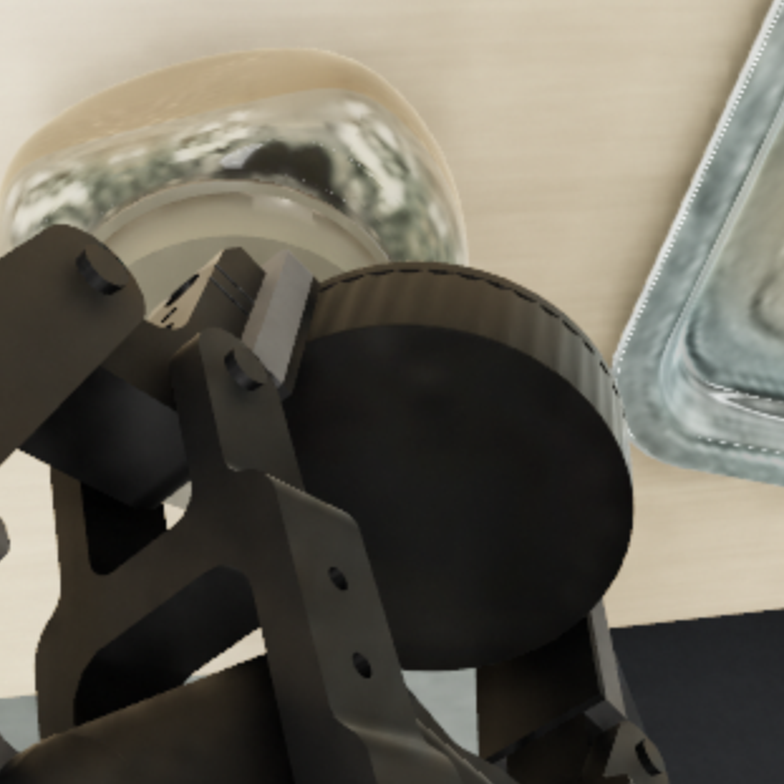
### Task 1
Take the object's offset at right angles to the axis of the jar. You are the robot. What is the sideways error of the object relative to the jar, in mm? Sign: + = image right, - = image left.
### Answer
+28.9 mm
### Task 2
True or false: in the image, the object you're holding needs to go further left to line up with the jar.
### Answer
True
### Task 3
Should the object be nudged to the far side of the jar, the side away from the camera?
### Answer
No
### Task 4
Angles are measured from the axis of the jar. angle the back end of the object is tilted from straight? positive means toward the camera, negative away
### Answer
+2°
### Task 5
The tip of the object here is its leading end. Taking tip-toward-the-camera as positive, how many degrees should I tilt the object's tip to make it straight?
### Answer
2 degrees
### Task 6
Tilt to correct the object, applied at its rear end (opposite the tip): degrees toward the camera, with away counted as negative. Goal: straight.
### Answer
-2°
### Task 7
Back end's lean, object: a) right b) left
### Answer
b
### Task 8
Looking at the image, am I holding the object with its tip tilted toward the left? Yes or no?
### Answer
No
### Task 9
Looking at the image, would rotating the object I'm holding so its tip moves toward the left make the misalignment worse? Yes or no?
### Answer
No
